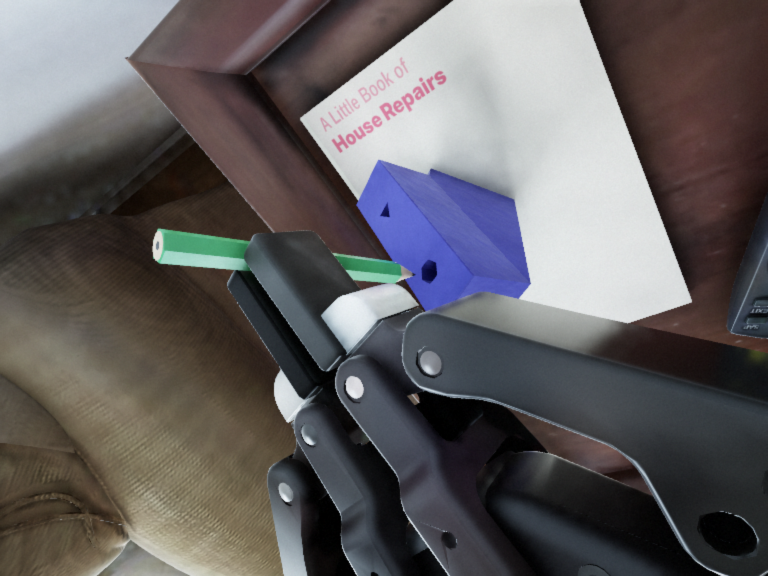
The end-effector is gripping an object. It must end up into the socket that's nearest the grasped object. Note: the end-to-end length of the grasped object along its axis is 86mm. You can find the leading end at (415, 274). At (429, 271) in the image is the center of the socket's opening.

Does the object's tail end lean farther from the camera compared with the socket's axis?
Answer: No

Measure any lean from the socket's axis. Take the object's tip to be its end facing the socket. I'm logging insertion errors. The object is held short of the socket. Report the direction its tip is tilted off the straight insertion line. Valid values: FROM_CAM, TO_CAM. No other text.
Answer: FROM_CAM

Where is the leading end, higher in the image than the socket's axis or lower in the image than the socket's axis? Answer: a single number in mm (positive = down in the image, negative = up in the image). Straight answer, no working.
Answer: 1.8

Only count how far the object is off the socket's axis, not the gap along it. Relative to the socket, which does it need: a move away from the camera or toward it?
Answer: toward

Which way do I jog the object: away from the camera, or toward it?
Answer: toward
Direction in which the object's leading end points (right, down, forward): [0.70, 0.05, 0.71]
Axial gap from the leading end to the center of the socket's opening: 1.4 mm
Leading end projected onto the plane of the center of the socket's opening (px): (418, 275)
